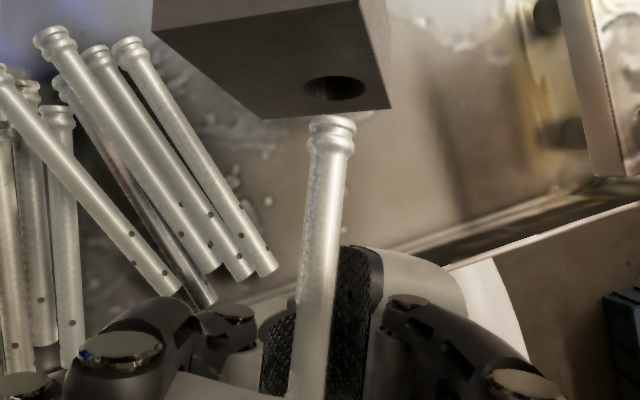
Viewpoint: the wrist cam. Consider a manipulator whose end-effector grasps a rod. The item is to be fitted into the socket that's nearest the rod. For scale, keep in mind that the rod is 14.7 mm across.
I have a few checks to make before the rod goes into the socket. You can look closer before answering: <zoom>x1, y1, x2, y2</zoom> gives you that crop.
<zoom>210, 20, 520, 330</zoom>
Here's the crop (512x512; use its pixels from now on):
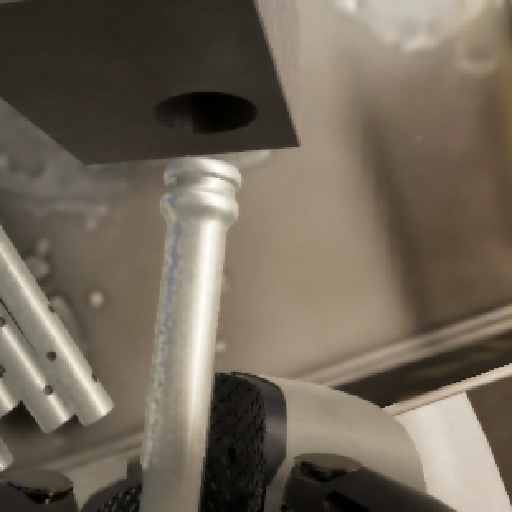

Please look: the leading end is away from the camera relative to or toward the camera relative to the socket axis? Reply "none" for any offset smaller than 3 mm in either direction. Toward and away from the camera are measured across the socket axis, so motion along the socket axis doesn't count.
none

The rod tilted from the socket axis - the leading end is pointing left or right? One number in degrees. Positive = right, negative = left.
6

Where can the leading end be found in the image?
(203, 169)

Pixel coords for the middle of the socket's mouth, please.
(205, 114)

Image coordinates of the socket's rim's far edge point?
(205, 133)

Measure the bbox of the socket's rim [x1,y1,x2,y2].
[153, 92, 257, 133]

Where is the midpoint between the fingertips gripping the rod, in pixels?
(166, 504)

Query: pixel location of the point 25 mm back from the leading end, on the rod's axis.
(189, 299)

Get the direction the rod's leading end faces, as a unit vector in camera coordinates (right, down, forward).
[0.11, -0.98, 0.15]

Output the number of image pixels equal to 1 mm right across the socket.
5.2

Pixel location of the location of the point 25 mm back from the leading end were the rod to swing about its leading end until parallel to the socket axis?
(203, 299)

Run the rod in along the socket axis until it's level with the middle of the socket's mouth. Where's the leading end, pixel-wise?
(203, 112)

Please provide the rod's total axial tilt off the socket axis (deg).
6°
